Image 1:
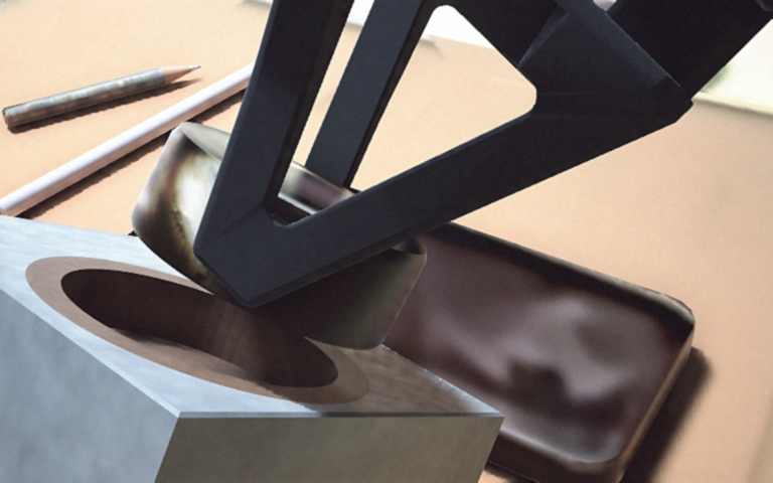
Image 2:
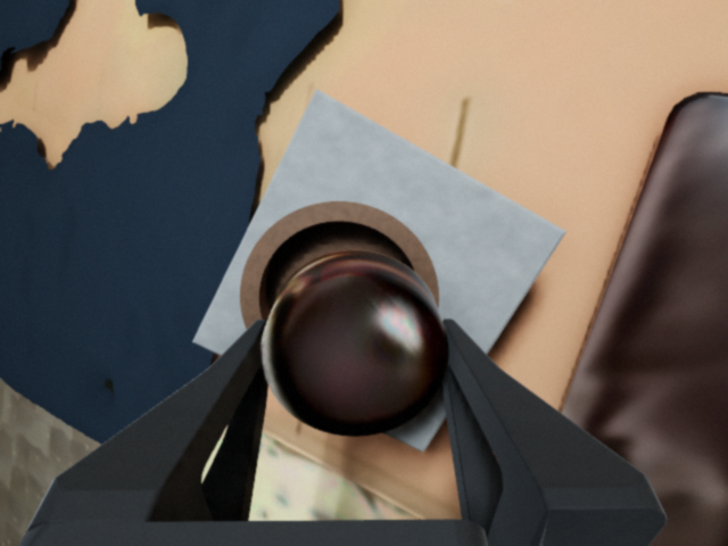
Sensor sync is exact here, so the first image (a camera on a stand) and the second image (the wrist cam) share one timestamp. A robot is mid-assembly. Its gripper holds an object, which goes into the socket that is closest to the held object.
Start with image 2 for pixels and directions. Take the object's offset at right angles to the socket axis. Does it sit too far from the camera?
Yes.

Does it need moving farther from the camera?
No.

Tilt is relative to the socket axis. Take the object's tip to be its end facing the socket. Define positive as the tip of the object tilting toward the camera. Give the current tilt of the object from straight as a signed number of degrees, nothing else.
7.0

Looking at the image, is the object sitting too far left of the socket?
No

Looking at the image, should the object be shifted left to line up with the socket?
Yes

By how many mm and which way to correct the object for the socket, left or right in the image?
5.7 mm left
